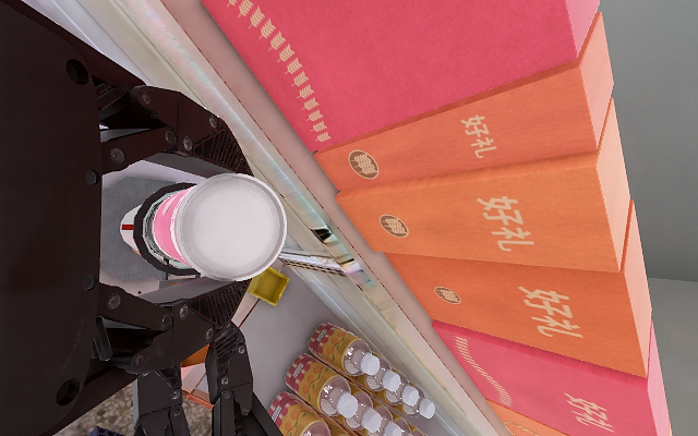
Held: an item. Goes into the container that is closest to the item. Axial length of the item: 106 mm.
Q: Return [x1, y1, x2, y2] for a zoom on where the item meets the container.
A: [80, 110, 270, 300]
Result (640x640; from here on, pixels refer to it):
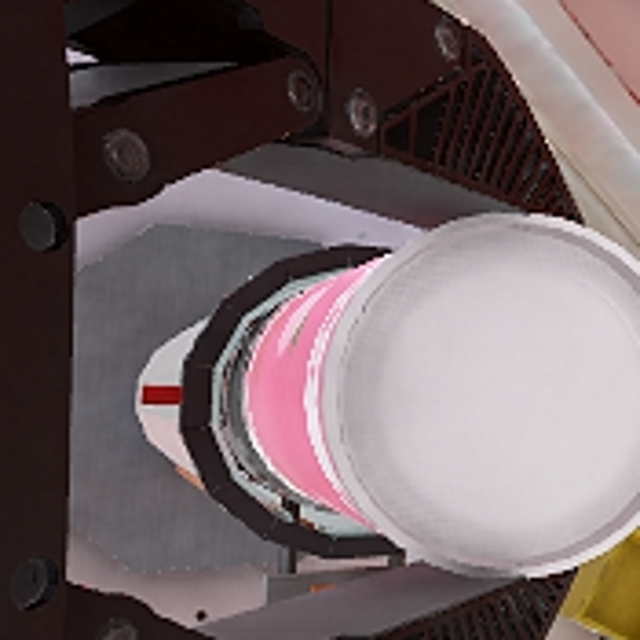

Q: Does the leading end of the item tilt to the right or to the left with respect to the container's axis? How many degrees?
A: 1° right

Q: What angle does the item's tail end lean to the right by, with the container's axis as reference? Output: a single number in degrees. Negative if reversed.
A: -1

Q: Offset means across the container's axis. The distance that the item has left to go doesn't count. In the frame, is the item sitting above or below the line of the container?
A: Above

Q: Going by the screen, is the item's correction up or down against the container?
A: The correction is down on the screen.
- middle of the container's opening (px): [372, 401]
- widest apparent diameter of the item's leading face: 269 px
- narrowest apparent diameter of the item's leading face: 243 px
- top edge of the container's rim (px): [374, 269]
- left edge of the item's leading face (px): [240, 391]
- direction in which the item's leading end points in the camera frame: [-0.63, 0.02, 0.77]

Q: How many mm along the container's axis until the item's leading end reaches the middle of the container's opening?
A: Hard to tell from nearly end-on: about 0 to 7 mm. A look from the side would settle it.
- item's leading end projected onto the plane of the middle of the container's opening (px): [384, 391]
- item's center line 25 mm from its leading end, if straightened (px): [411, 391]
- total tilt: 1°
